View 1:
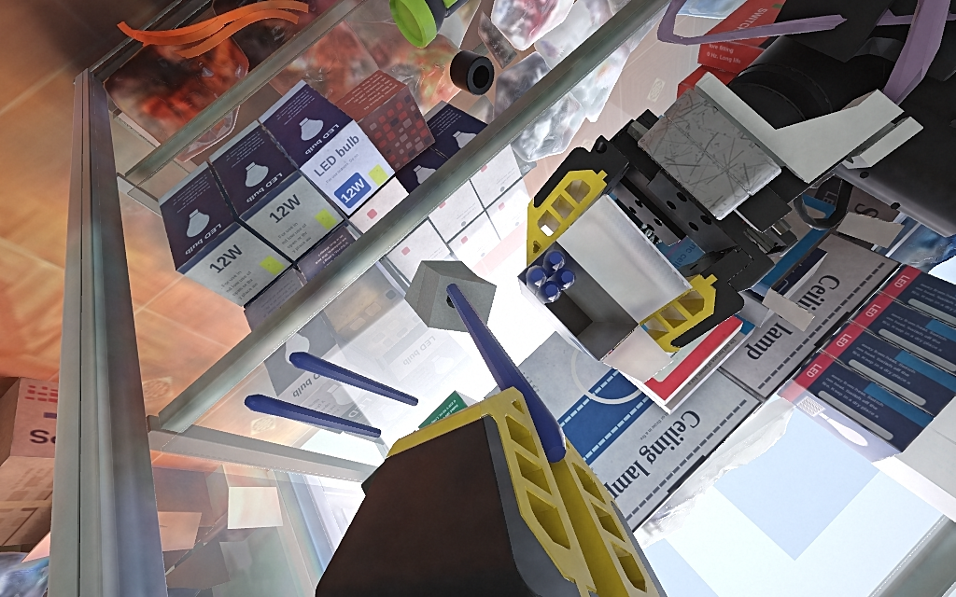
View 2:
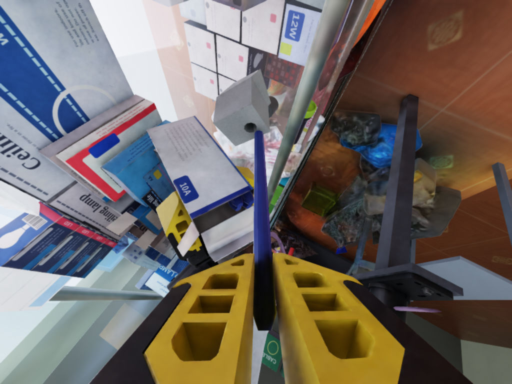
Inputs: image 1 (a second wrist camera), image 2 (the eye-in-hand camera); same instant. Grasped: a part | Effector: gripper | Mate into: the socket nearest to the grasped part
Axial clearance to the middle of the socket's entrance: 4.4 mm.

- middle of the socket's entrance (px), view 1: (455, 299)
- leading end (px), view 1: (452, 289)
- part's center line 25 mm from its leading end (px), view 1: (462, 305)
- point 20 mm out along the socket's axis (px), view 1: (466, 307)
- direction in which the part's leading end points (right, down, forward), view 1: [-0.26, -0.35, 0.90]
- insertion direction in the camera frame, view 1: [-0.36, -0.24, 0.90]
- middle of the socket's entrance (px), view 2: (250, 127)
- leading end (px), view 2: (258, 134)
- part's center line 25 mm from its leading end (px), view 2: (259, 153)
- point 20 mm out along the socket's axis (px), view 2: (250, 145)
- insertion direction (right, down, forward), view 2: [-0.02, -0.88, 0.47]
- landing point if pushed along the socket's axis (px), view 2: (258, 130)
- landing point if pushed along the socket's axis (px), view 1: (450, 288)
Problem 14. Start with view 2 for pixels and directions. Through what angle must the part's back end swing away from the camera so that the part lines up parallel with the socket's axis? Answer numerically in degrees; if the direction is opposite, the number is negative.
9
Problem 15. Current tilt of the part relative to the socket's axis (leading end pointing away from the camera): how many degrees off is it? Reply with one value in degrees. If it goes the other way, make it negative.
9
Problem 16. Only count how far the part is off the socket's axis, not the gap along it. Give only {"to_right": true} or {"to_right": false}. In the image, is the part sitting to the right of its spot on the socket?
{"to_right": true}
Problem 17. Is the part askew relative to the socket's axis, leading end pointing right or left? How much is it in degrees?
0°
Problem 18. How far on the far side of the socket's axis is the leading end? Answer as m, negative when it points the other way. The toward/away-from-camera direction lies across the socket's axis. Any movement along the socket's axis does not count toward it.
0.0032
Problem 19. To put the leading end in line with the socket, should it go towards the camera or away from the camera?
towards
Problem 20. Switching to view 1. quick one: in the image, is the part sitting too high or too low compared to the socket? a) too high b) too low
a
